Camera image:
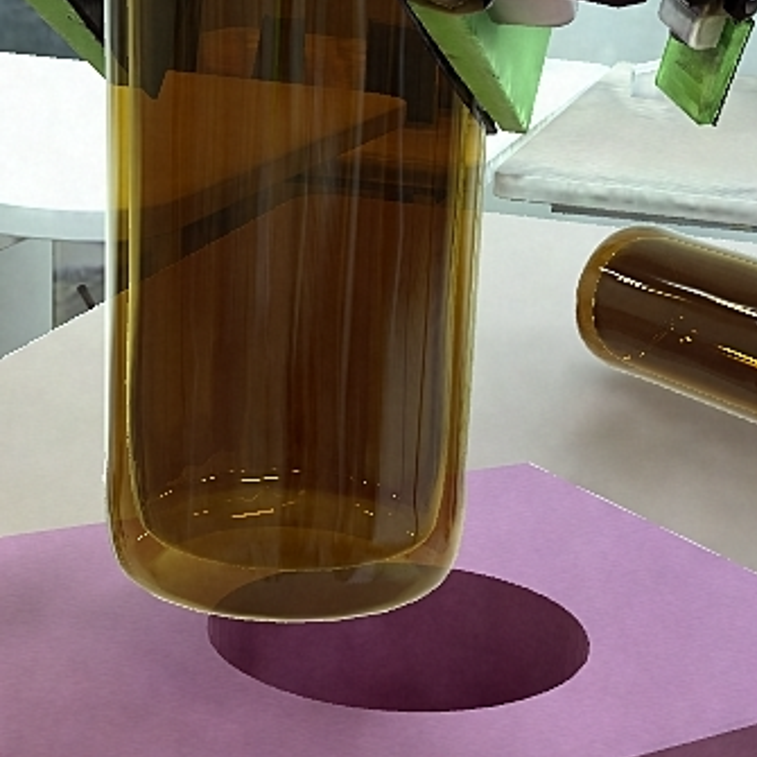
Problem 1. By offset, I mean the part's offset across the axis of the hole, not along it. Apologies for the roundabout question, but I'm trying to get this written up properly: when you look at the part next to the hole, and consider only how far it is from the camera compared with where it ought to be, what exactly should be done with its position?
Move it closer to the camera

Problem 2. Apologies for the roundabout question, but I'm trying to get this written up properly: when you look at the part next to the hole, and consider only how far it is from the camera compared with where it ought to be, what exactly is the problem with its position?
It's too far from the camera

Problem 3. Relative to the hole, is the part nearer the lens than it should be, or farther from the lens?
Farther

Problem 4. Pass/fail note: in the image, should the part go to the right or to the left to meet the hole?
To the right

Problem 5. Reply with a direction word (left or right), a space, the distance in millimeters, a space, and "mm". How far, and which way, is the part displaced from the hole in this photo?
left 18 mm

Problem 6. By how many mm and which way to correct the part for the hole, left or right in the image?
18 mm right
